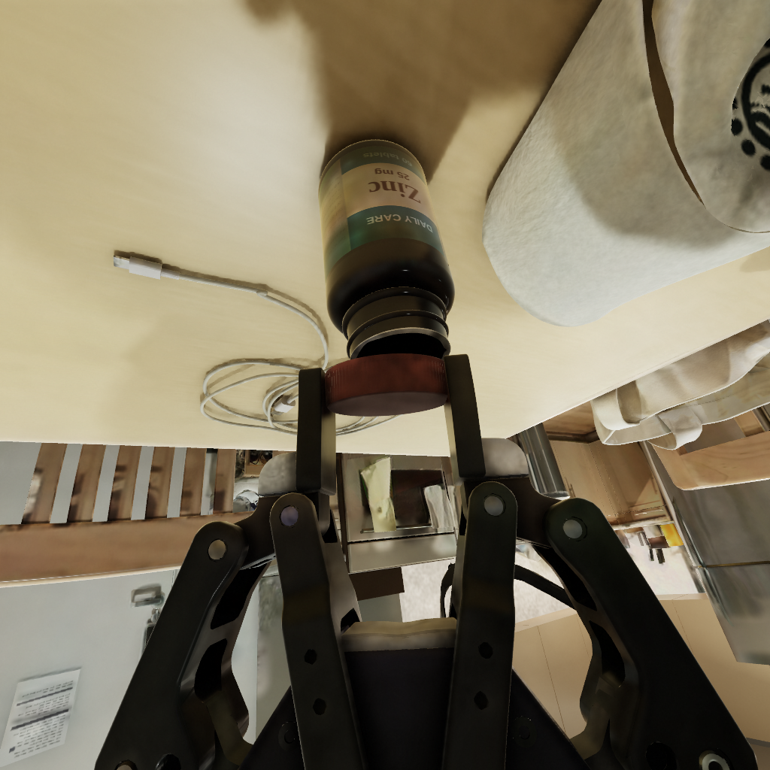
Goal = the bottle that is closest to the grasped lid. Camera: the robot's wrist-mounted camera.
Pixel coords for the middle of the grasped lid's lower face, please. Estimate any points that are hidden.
[386, 373]
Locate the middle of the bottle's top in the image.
[400, 358]
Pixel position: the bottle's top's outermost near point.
[397, 330]
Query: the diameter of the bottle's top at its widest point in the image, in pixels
102
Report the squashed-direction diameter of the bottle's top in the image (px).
50
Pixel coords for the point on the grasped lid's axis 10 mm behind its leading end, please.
[389, 403]
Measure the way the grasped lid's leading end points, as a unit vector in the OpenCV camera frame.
[-0.07, -0.97, 0.24]
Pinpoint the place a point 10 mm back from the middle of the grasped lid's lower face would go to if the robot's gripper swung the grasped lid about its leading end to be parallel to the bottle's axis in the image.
[390, 401]
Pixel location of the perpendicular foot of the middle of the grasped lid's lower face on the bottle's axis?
[403, 373]
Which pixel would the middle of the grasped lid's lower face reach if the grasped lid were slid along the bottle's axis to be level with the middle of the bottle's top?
[384, 358]
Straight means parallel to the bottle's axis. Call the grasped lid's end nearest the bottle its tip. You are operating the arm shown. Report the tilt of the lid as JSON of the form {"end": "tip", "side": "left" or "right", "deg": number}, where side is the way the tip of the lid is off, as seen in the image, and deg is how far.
{"end": "tip", "side": "right", "deg": 4}
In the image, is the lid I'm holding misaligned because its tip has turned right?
Yes
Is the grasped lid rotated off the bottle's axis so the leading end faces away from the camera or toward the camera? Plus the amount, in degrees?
12° toward
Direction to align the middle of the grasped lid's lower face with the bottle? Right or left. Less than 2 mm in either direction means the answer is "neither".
Right
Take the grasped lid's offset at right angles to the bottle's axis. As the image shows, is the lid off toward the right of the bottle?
No
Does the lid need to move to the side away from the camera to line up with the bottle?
Yes
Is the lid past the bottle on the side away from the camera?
No
